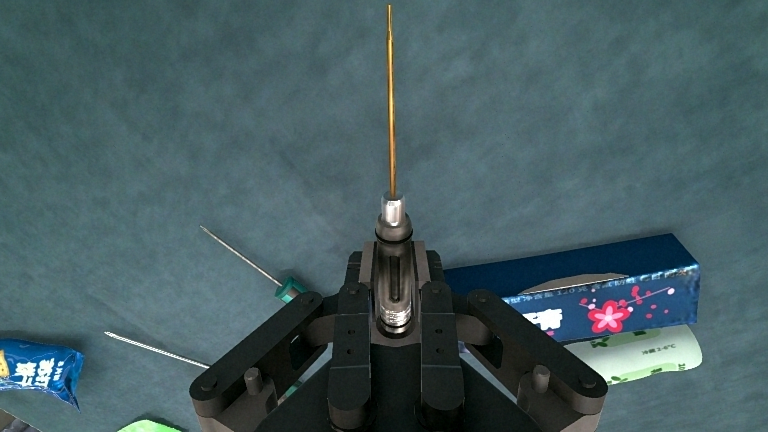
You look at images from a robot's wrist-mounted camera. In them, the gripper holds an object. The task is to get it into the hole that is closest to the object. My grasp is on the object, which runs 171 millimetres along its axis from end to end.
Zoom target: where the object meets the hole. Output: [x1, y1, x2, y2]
[310, 220, 470, 380]
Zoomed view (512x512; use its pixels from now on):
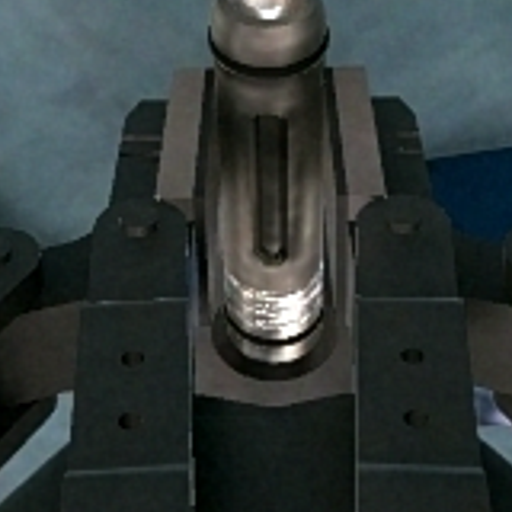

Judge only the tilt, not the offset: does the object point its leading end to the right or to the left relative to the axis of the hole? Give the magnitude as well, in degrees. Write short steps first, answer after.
Leading end at [274, 328]
50 mm back along its center line: [270, 128]
If it were straight, that would be at [269, 115]
The difference has a component of 0.6 px to the right
At about 6.17 px/mm, that's 0.6 / 6.17 = 0.1 mm
Its back end leans asin(0.1 / 50) = 0° that way
Final answer: 0 degrees

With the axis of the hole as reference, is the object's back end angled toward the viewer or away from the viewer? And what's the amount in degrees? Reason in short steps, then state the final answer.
If it were straight, the object would be seen about 42° from end-on
It's seen about 39° from end-on
Its back end leans 42 - 39 = 3° toward the viewer, so its leading end points away from the viewer
Final answer: toward, 3 degrees
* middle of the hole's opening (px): [274, 329]
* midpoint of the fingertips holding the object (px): [270, 141]
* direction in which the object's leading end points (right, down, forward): [0.03, 0.80, 0.60]
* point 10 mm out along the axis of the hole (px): [273, 291]
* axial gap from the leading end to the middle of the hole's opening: 1.1 mm
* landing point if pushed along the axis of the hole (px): [274, 332]
